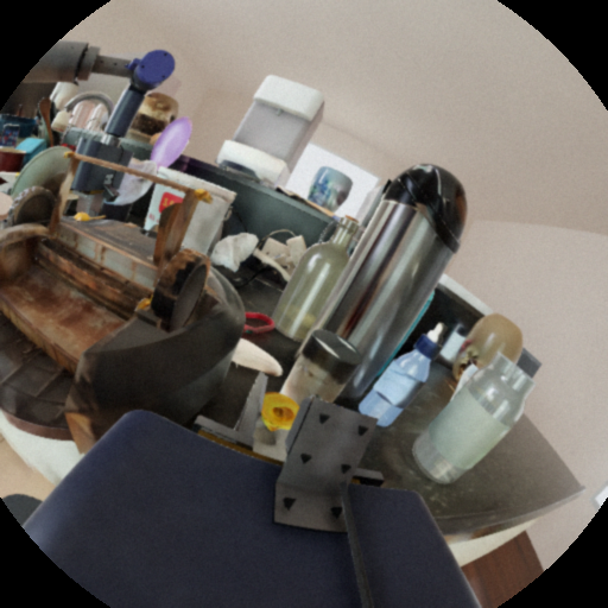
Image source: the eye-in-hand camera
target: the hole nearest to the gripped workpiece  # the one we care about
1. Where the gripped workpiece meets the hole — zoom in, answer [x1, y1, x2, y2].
[200, 370, 320, 490]
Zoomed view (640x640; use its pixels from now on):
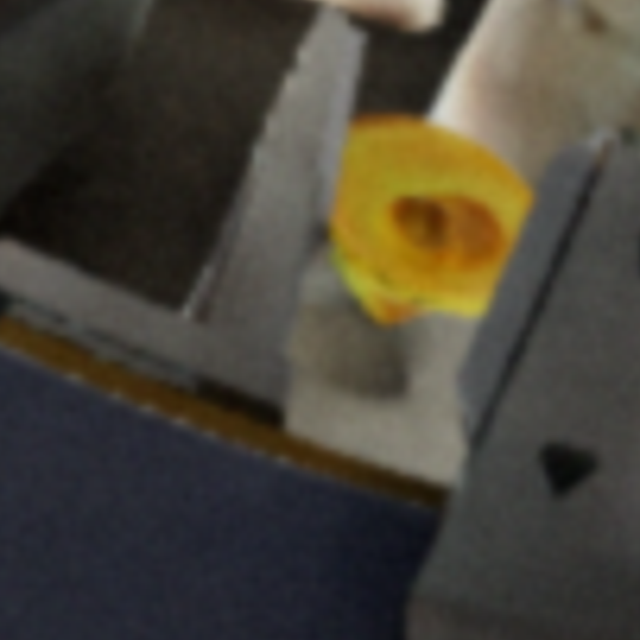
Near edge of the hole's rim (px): [323, 383]
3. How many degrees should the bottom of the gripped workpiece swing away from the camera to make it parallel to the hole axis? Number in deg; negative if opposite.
1
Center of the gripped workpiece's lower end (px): [390, 280]
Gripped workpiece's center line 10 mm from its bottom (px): [416, 238]
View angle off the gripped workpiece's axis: 46°
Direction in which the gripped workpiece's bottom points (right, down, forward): [-0.44, 0.85, 0.28]
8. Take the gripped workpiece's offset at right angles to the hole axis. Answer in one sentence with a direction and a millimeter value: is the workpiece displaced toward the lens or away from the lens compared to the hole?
It is displaced 5.1 mm toward the lens.
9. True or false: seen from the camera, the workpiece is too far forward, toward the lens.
True
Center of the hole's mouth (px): [357, 332]
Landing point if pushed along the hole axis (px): [343, 350]
